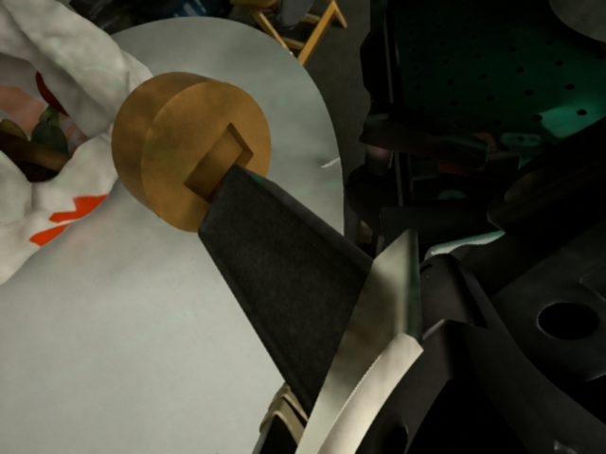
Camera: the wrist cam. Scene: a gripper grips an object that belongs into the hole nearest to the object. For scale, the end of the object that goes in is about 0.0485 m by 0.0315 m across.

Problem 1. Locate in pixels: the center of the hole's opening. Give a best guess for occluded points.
[222, 167]
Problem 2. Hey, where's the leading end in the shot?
[235, 205]
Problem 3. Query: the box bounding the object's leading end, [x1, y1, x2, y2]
[196, 163, 271, 238]
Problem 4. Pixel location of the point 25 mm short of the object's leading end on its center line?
[254, 226]
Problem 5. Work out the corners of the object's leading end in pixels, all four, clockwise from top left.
[230, 163], [271, 182], [239, 238], [196, 230]
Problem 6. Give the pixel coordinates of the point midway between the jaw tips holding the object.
[358, 340]
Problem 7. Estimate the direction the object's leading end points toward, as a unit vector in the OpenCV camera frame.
[-0.61, -0.53, 0.59]
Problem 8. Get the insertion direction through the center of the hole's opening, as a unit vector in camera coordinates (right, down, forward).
[-0.81, -0.44, 0.39]
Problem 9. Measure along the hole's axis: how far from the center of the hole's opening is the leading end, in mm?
31 mm
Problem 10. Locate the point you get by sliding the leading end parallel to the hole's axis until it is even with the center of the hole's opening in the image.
[204, 186]
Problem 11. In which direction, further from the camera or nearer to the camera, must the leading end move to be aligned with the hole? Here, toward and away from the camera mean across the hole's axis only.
Further
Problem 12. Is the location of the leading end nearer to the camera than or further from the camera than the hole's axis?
Nearer
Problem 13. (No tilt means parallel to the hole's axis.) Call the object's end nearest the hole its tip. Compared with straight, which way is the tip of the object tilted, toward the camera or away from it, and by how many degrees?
Away from the camera, 14.2°
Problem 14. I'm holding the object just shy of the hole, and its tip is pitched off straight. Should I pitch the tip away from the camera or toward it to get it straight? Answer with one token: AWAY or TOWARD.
TOWARD
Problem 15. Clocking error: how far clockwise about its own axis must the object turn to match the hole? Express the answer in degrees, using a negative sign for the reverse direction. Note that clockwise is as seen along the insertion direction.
19.2
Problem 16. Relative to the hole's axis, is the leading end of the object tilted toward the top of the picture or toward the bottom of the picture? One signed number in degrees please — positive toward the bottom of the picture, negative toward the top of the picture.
-10.1
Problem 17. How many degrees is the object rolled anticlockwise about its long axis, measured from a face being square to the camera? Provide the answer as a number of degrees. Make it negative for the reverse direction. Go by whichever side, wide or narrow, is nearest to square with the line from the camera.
25.9
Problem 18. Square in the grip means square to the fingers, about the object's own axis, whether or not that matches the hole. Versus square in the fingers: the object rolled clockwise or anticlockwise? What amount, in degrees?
8.2° anticlockwise
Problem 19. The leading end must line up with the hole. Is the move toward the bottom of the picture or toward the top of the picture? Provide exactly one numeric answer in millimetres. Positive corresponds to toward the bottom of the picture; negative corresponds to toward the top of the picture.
-18
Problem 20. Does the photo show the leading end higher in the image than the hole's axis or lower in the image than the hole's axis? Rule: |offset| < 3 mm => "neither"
Lower
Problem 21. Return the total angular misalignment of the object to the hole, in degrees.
17.4
